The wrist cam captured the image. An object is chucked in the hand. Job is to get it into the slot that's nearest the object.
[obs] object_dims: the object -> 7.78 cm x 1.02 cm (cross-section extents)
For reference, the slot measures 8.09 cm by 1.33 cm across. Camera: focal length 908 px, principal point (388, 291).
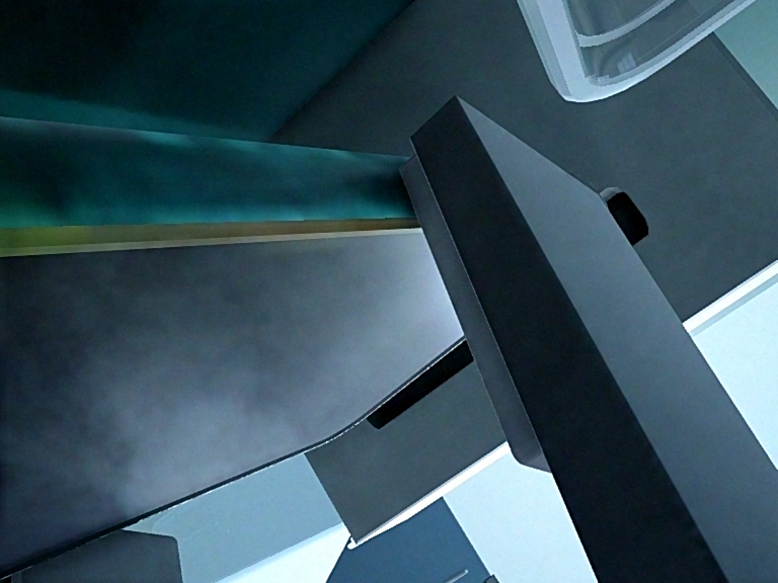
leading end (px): (456, 317)
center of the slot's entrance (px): (488, 314)
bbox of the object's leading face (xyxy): [335, 195, 599, 420]
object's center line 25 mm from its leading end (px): (396, 332)
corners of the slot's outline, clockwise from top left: (346, 386), (616, 180), (653, 230), (374, 432)
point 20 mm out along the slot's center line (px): (453, 316)
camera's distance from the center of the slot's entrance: 20.8 cm
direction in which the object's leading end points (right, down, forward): [0.48, -0.08, 0.87]
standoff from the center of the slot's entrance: 28.0 mm
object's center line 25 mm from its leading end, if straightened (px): (400, 320)
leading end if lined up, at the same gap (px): (438, 317)

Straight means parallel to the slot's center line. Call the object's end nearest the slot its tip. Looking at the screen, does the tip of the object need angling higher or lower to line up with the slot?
Lower

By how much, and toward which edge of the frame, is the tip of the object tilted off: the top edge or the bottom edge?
4.7° toward the top edge

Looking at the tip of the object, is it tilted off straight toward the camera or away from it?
Toward

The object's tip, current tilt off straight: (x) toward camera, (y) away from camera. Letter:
x

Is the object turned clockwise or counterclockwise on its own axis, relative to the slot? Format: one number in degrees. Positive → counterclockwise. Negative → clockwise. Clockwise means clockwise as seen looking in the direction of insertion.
0.8

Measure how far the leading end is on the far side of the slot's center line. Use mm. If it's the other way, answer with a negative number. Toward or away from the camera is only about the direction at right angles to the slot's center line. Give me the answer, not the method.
-3.9
